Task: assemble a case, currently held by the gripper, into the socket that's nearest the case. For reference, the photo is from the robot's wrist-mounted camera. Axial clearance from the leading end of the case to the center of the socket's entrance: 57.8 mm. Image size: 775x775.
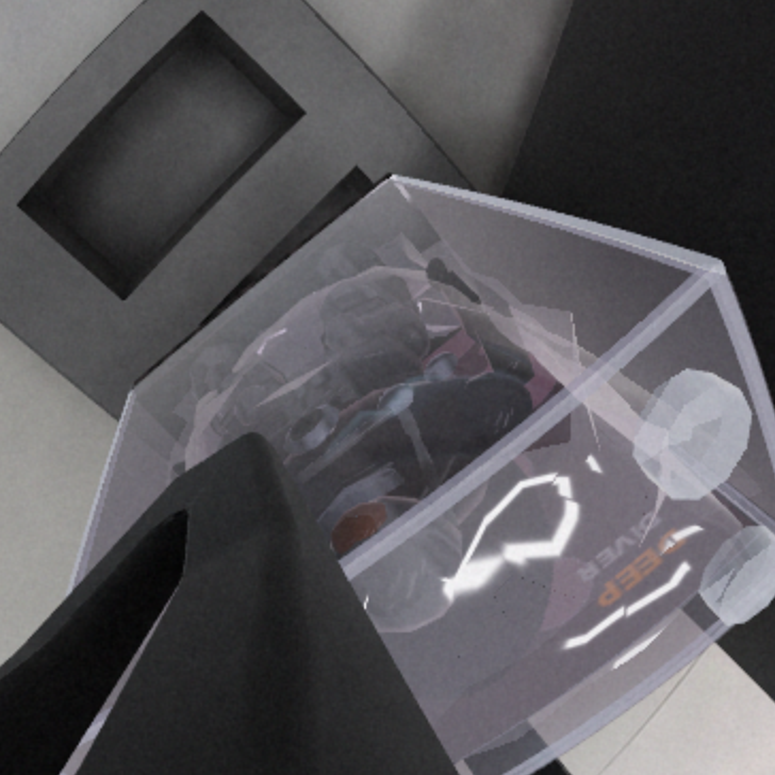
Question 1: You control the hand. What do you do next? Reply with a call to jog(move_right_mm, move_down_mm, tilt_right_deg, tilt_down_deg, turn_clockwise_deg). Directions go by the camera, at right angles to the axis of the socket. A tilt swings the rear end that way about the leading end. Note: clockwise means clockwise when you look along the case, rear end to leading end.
jog(13.2, 2.9, 4, -1, -6)
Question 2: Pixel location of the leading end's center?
(312, 346)
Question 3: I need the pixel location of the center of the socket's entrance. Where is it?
(315, 304)
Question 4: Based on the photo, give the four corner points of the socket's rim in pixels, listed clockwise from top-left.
(356, 164), (445, 264), (276, 434), (176, 348)
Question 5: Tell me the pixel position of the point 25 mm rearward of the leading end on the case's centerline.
(327, 381)
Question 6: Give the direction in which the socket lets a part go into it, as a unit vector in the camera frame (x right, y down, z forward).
[-0.18, -0.31, 0.93]
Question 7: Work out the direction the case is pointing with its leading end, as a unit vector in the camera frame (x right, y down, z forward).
[-0.11, -0.33, 0.94]
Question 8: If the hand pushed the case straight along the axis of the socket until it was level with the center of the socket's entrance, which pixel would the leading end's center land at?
(277, 297)
